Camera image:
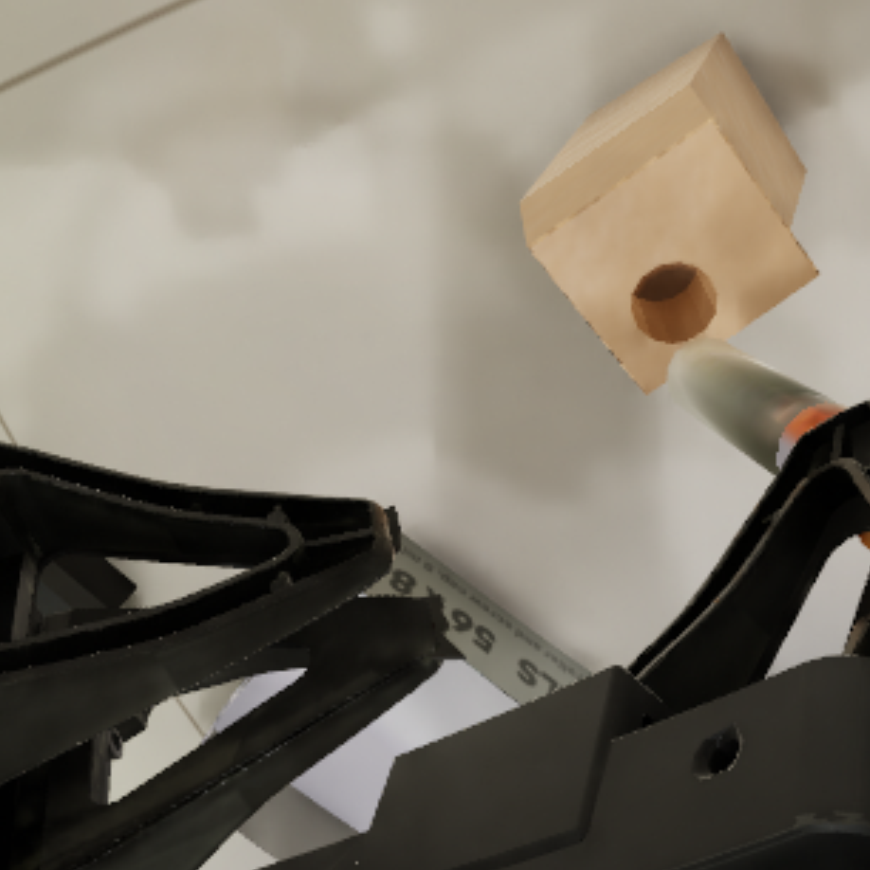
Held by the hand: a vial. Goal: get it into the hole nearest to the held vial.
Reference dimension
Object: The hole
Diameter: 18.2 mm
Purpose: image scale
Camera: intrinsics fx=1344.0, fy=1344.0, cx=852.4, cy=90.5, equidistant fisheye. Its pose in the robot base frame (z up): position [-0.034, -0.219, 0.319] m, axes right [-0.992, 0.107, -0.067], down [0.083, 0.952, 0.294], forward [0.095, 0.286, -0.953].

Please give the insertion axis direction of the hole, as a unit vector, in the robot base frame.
[0.35, 0.00, -0.94]
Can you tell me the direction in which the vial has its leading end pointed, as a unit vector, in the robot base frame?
[0.51, 0.20, -0.84]
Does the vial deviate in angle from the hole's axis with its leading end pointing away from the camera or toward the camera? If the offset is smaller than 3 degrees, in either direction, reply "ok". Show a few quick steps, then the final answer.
Leading end at [702, 374]
30 mm back along its center line: [763, 413]
If it were straight, that would be at [737, 454]
The difference has a component of 24.5 px toward the camera
At about 5.23 px/mm, that's 24.5 / 5.23 = 4.7 mm
Its rear end leans asin(4.7 / 30) = 9° that way, so its leading end points away from the camera
Answer: away
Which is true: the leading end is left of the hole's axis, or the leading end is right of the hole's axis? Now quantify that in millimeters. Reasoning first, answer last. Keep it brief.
Leading end at [702, 374], hole at [674, 303]
Gap along the axis ≈ 32.3 mm
Pushed straight in, it lands at [673, 305]
Its miss has a component of 2.0 px left
Scale that way ≈ 4.88 px/mm
Offset = 2.0 / 4.88 = 0.4 mm
Answer: left, 0.4 mm
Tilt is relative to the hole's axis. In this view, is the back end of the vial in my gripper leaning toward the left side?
No
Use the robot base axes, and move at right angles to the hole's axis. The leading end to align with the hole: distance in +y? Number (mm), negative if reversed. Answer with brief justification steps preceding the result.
Move right ≈ 0.4 mm, along [-0.92, -0.21, -0.35]
Move away from the camera ≈ -0.3 mm, along [-0.19, 0.98, -0.07]
y: 0.4 × -0.21 + -0.3 × 0.98 = -0.4 mm
Answer: -0.4
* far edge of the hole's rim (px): [690, 340]
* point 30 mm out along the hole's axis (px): [701, 367]
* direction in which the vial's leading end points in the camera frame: [-0.43, -0.02, 0.90]
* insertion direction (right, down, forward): [-0.29, -0.25, 0.93]
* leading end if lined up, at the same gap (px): [704, 372]
